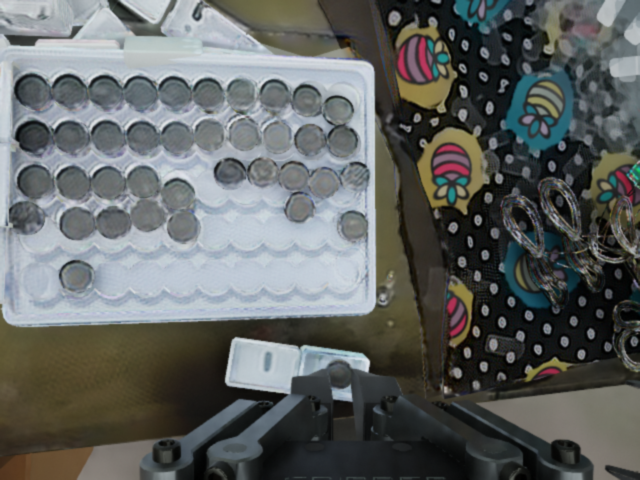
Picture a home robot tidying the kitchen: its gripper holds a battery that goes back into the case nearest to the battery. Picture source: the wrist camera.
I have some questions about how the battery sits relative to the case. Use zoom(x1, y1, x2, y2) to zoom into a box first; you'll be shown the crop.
zoom(240, 280, 390, 430)
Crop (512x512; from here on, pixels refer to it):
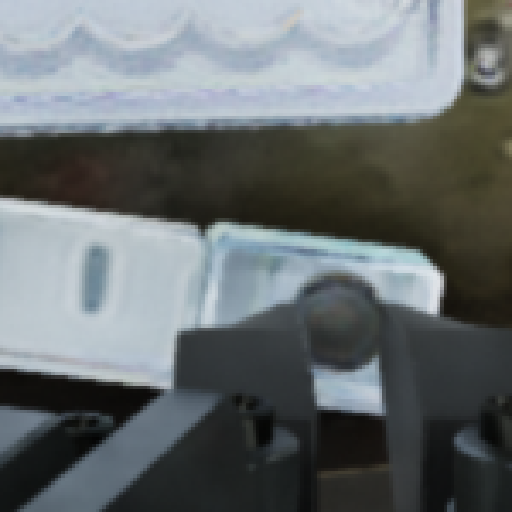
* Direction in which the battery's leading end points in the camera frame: [-0.02, -0.09, 1.00]
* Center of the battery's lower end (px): (336, 317)
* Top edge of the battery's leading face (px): (336, 267)
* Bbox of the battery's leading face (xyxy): [286, 267, 387, 366]

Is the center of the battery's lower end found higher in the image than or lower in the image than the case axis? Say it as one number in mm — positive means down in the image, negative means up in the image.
-2

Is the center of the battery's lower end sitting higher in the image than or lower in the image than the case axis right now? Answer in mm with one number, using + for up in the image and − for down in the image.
2
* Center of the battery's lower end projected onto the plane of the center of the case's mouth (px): (331, 310)
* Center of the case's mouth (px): (318, 328)

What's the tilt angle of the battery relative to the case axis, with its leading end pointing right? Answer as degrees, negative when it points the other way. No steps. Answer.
8
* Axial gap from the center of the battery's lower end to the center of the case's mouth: 3 mm
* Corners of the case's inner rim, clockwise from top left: (225, 247), (433, 276), (410, 408), (202, 380)
